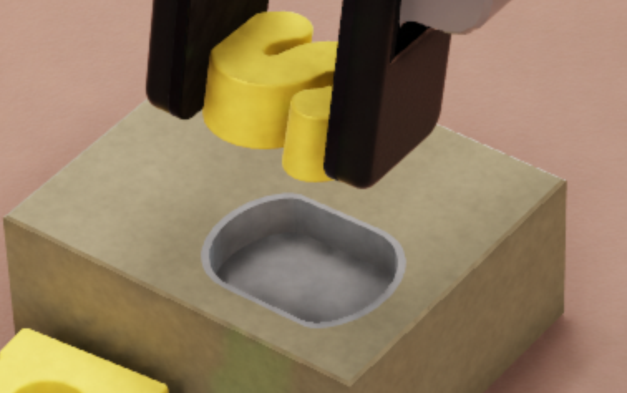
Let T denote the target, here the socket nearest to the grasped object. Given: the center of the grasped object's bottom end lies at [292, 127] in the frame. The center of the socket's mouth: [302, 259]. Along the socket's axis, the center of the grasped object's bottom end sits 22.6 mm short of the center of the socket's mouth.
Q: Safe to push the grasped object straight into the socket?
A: Not yet. Tilt the grasped object's rear end 9 deg to the left and 4 deg nearer to the camera, pivoting on its lower end. Shift the grasped object 0.7 mm to the right and 1.4 mm nearer to the camera. Then slide it straight in.
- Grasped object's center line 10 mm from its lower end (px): [301, 67]
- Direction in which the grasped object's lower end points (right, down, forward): [-0.11, 0.81, 0.57]
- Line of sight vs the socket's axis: 49 deg
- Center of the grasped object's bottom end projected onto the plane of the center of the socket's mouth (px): [297, 252]
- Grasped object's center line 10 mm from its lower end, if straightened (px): [290, 70]
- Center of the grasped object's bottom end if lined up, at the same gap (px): [298, 133]
